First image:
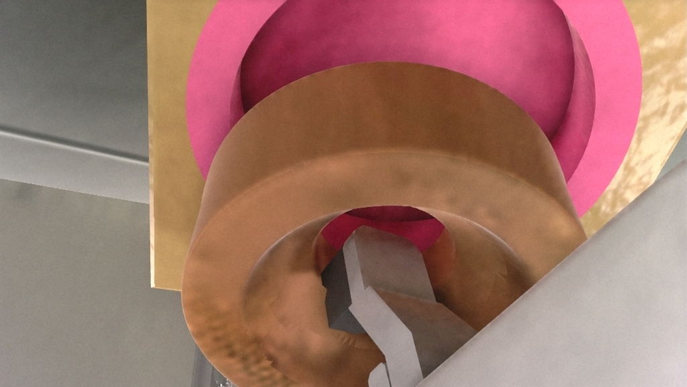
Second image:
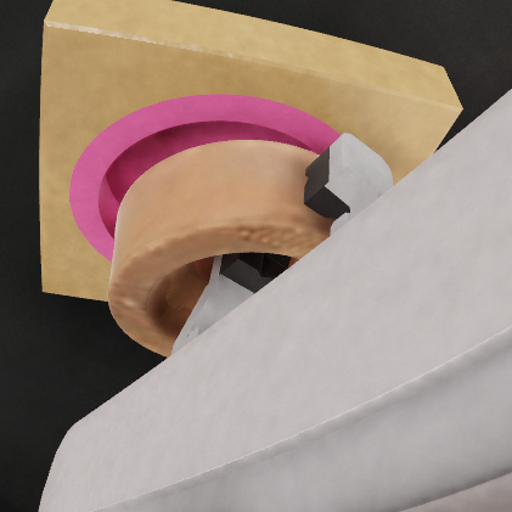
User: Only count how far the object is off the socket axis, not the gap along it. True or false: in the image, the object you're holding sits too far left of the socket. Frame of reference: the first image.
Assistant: True
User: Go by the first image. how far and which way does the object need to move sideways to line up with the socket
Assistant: 8.1 mm right
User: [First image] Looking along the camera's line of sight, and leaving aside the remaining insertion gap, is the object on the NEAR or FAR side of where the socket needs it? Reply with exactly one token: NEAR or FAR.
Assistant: FAR
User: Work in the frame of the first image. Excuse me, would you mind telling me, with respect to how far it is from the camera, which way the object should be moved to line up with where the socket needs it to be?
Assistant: Nearer the camera
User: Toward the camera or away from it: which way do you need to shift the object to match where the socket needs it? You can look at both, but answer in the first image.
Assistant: Toward
